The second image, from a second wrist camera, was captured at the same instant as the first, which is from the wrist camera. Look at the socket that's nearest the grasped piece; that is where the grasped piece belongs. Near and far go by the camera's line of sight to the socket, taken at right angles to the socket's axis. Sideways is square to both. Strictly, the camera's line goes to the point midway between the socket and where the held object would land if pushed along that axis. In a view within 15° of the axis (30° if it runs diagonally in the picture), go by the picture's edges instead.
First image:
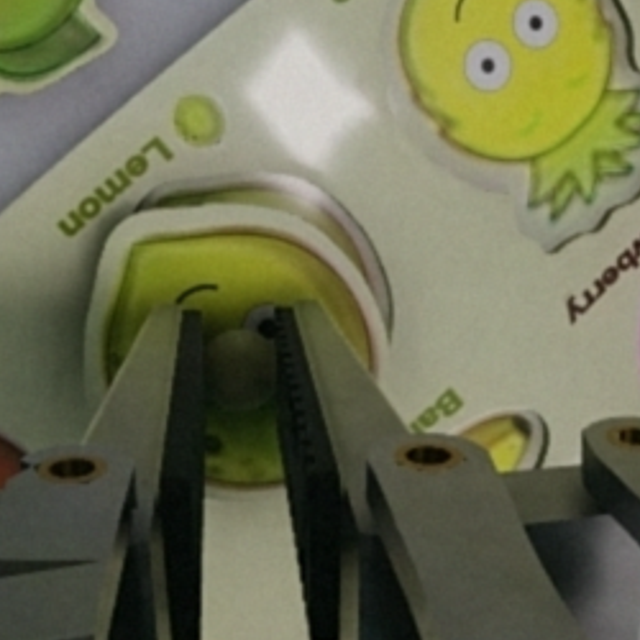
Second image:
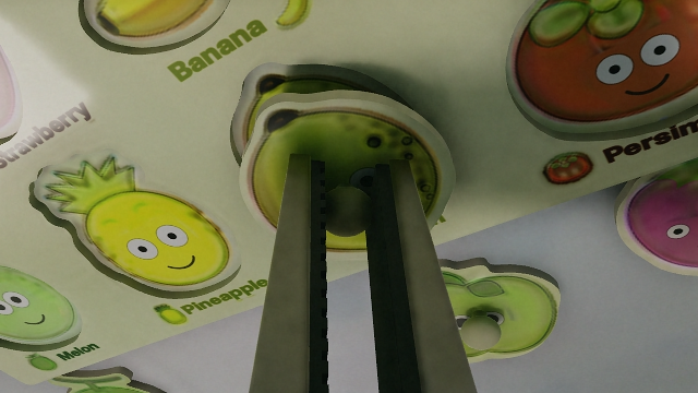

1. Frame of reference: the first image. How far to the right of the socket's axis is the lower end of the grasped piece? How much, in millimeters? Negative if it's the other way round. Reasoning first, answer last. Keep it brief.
Leading end at (237, 354), socket at (255, 321)
Gap along the axis ≈ 12.5 mm
Pushed straight in, it lands at (227, 337)
Its miss has a component of 31.7 px to the left
Scale that way ≈ 5.66 px/mm
Offset = 31.7 / 5.66 = 5.6 mm
Answer: -5.6

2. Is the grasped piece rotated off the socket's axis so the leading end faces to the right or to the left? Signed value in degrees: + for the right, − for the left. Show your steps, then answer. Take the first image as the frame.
Leading end at (237, 354)
10 mm back along its center line: (238, 372)
If it were straight, that would be at (245, 370)
The difference has a component of 7.2 px to the left
At about 6.48 px/mm, that's 7.2 / 6.48 = 1.1 mm
Its back end leans asin(1.1 / 10) = 6° that way, so its leading end points to the right
Answer: 6
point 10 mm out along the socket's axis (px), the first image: (264, 334)
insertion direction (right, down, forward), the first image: [-0.19, -0.08, 0.98]
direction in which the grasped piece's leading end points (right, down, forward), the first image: [-0.08, -0.11, 0.99]
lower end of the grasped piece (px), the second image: (345, 180)
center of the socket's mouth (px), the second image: (329, 152)
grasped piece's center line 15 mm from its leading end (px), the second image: (347, 226)
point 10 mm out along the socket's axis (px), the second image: (325, 178)
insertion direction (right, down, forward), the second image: [0.08, -0.69, 0.71]
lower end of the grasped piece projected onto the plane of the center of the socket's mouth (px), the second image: (349, 146)
